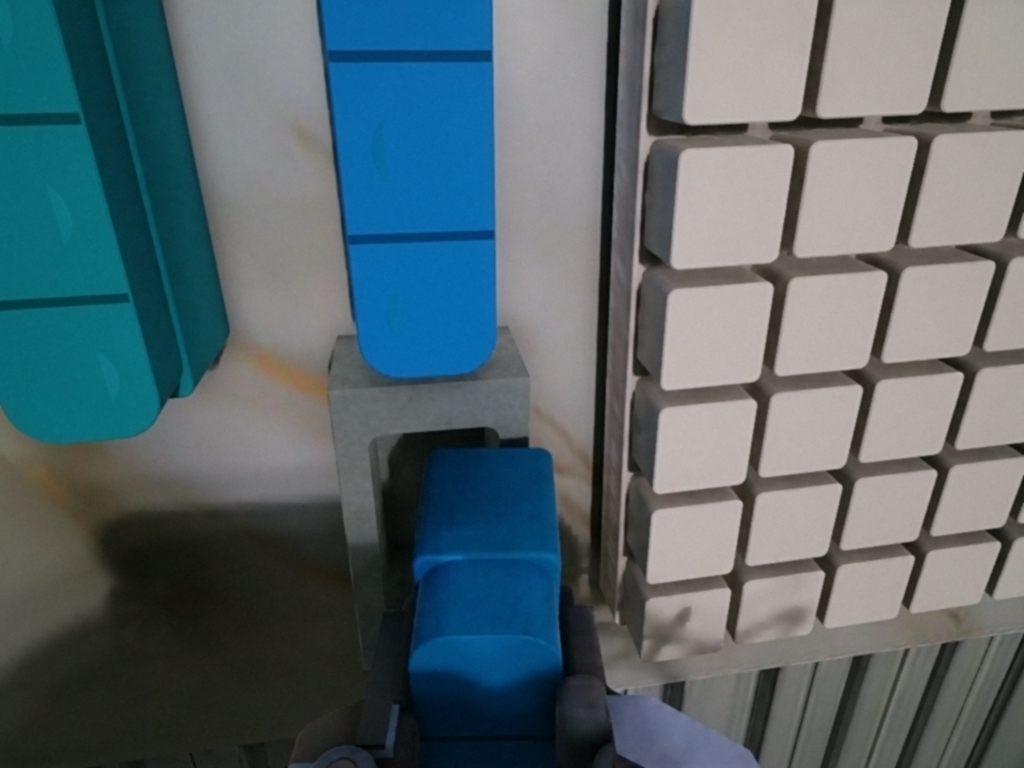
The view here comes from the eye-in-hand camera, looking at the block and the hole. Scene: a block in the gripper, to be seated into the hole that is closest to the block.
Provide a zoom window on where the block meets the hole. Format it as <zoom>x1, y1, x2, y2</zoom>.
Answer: <zoom>180, 198, 750, 768</zoom>
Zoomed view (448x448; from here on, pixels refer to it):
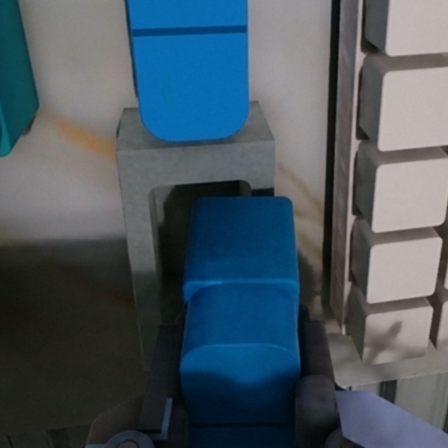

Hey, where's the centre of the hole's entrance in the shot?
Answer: (204, 263)

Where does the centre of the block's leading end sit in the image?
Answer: (244, 270)

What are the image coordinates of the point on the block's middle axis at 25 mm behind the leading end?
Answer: (243, 327)

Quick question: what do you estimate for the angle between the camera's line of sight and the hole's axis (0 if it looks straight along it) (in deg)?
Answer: 38

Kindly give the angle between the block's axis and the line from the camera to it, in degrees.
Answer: 43

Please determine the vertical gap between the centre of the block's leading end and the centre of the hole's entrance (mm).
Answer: 5

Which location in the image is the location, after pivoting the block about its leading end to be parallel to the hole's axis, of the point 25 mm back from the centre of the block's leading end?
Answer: (255, 322)

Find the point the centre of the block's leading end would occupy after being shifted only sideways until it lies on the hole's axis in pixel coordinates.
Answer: (205, 272)

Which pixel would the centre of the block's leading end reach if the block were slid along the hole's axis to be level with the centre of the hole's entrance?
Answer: (242, 261)

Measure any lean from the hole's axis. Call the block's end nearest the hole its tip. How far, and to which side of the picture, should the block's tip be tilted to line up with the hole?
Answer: 9° to the left

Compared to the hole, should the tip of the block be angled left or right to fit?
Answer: Left.

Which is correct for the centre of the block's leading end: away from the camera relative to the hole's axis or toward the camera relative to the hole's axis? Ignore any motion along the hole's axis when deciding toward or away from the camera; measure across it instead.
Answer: away

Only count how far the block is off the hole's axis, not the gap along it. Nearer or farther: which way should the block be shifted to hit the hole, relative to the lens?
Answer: Nearer

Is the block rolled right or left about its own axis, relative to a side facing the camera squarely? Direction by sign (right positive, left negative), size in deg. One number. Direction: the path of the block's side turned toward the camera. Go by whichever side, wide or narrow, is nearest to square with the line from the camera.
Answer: -2

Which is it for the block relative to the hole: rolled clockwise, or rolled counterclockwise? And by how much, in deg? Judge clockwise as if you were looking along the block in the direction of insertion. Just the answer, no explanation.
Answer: 1 degree counterclockwise

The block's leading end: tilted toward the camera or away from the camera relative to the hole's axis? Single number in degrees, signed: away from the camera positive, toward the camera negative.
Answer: -3

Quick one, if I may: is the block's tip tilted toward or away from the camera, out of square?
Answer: Toward
